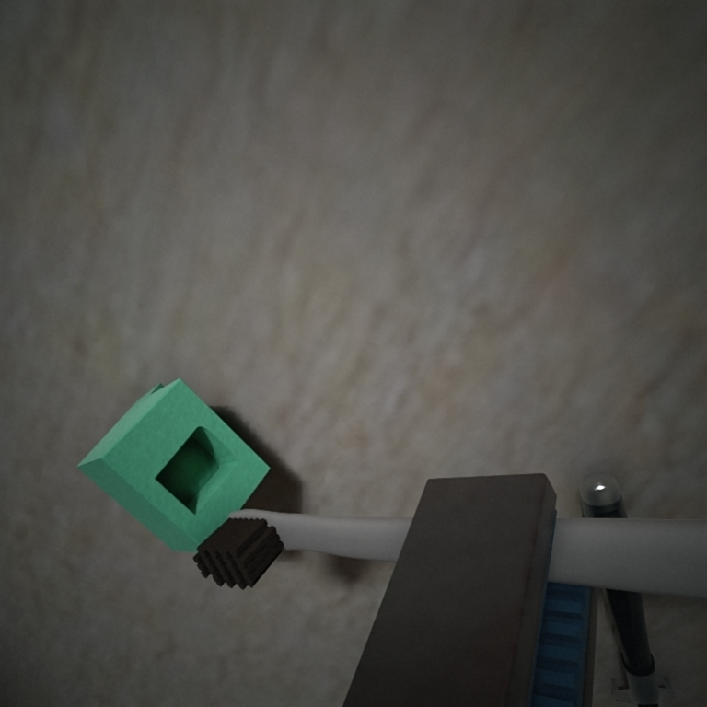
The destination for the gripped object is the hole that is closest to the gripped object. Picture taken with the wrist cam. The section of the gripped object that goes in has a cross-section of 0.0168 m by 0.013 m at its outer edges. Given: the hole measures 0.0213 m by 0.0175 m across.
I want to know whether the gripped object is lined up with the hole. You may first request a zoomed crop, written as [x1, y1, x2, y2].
[70, 267, 510, 707]
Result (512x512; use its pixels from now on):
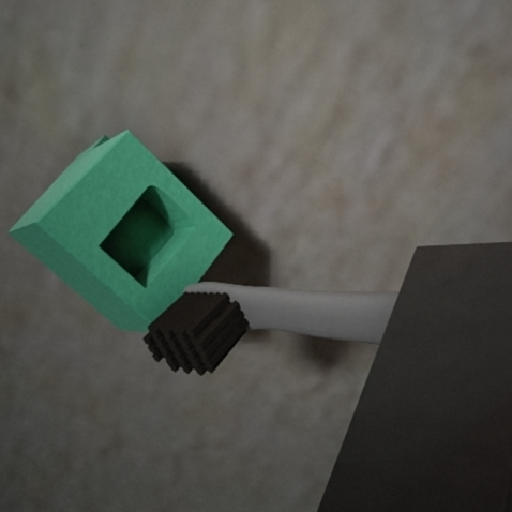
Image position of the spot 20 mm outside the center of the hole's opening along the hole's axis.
(185,227)
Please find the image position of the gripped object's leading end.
(170,324)
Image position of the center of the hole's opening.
(150,234)
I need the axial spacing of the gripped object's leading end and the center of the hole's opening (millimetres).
10.4 mm
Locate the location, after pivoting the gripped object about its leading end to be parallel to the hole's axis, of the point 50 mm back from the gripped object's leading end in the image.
(290,330)
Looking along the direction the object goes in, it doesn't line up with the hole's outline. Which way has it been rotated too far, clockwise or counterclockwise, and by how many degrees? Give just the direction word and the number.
clockwise 14
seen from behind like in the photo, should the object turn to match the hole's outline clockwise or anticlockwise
anticlockwise
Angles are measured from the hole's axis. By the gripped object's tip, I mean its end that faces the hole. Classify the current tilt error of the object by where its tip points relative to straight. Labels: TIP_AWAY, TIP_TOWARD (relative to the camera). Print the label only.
TIP_TOWARD
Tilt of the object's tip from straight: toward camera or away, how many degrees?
Toward, 14°
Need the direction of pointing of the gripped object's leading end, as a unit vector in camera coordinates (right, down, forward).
[-0.78, 0.17, 0.60]
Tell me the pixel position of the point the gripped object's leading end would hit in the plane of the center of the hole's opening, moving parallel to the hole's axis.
(152,323)
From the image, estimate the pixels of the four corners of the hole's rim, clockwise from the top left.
(153,180), (199,225), (147,290), (96,244)
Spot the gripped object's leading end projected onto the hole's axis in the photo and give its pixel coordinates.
(167,230)
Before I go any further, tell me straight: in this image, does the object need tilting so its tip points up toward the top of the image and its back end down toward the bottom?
No
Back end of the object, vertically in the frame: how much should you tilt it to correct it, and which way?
3°, up
